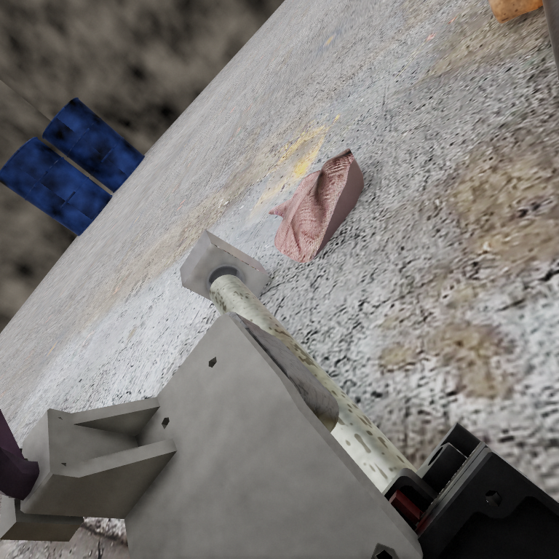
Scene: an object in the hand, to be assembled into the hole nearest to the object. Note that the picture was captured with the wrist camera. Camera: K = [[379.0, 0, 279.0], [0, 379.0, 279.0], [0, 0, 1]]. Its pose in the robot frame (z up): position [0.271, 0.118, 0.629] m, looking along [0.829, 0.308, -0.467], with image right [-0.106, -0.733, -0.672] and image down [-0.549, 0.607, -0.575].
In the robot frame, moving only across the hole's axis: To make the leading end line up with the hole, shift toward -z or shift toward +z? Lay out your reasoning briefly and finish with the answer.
Move to the right ≈ 2.6 mm, along [0.22, -0.86, -0.46]
Move away from the viewer ≈ 2.4 mm, along [-0.12, 0.44, -0.89]
z: 2.6 × -0.46 + 2.4 × -0.89 = -3.3 mm
So: -z
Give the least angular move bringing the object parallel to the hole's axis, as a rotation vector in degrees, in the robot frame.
[-1, 3, -6]
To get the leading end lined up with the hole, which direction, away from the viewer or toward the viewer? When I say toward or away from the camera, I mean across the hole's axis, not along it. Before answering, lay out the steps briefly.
Leading end at (226, 291), hole at (225, 282)
Gap along the axis ≈ 25.4 mm
Pushed straight in, it lands at (222, 281)
Its miss has a component of 2.1 px toward the viewer
Scale that way ≈ 0.89 px/mm
Offset = 2.1 / 0.89 = 2.4 mm
So: away
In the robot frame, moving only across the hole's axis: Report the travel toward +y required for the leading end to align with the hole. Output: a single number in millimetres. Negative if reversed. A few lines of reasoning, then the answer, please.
Move to the right ≈ 2.6 mm, along [0.22, -0.86, -0.46]
Move away from the viewer ≈ 2.4 mm, along [-0.12, 0.44, -0.89]
y: 2.6 × -0.86 + 2.4 × 0.44 = -1.2 mm
So: -1.2
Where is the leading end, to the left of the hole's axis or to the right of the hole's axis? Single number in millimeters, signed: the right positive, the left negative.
-2.6
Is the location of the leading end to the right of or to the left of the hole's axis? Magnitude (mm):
left, 2.6 mm
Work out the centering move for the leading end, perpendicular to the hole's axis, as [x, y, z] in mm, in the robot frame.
[0.3, -1.2, -3.3]
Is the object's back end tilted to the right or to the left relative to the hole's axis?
right
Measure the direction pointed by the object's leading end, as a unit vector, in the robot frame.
[0.93, 0.35, 0.06]
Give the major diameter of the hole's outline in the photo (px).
34 px
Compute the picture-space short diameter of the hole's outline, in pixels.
31 px
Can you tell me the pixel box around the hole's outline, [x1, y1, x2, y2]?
[208, 266, 242, 297]
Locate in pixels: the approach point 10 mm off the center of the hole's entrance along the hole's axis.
(227, 285)
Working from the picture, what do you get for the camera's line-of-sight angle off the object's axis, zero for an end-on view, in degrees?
27°
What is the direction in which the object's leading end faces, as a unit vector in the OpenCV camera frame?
[-0.40, -0.33, 0.85]
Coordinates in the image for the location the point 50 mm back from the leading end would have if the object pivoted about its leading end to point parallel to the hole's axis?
(236, 315)
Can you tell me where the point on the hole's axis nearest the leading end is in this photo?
(230, 292)
